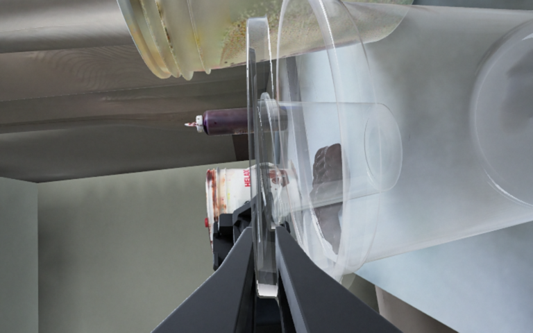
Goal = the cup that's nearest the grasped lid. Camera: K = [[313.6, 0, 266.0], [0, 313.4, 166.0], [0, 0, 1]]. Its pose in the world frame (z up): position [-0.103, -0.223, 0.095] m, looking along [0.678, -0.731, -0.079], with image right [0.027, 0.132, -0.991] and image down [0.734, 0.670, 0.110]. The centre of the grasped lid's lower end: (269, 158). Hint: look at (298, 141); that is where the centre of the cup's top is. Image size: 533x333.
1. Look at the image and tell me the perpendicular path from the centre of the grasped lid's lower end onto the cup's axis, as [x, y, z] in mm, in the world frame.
[-18.7, 12.6, 0.0]
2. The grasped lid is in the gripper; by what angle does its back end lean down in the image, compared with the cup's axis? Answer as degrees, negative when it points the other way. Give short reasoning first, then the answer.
Leading end at (269, 158)
10 mm back along its center line: (248, 159)
If it were straight, that would be at (248, 161)
The difference has a component of 1.5 px up in the image
At about 2.08 px/mm, that's 1.5 / 2.08 = 0.7 mm
Its back end leans asin(0.7 / 10) = 4° that way, so its leading end points down in the image
Answer: -4
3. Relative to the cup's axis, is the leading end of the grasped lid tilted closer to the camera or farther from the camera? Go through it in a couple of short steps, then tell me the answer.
If it were straight, the grasped lid would be seen about 85° from end-on
It's seen about 88° from end-on
Its back end leans 88 - 85 = 3° farther from the camera, so its leading end points closer to the camera
Answer: closer
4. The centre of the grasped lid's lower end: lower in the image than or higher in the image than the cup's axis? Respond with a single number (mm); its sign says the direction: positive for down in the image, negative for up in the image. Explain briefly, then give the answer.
Leading end at (269, 158), cup at (298, 141)
Gap along the axis ≈ 10.9 mm
Pushed straight on, it lands at (291, 156)
Its miss has a component of 13.6 px down in the image
Scale that way ≈ 2.22 px/mm
Offset = 13.6 / 2.22 = 6.1 mm
Answer: 6.1
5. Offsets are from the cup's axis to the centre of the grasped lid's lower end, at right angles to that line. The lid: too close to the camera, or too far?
Too far
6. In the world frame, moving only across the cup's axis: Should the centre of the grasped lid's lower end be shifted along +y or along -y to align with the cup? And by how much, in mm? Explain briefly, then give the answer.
Move down in the image ≈ -6.1 mm, along [0.76, 0.65, 0.00]
Move farther from the camera ≈ -21.7 mm, along [0.65, -0.76, 0.00]
y: -6.1 × 0.65 + -21.7 × -0.76 = 12.5 mm
Answer: 12.5 mm +y
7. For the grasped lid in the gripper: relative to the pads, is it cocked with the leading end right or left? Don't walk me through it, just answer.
right
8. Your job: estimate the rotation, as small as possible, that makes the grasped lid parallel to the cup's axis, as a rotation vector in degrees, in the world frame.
[-5, 1, 0]
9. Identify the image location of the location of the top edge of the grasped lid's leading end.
(264, 25)
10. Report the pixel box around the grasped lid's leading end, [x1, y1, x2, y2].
[264, 14, 278, 300]
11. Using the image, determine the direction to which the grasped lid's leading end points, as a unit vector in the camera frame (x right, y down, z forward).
[1.00, -0.04, 0.02]
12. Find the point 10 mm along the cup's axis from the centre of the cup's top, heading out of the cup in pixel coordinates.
(274, 144)
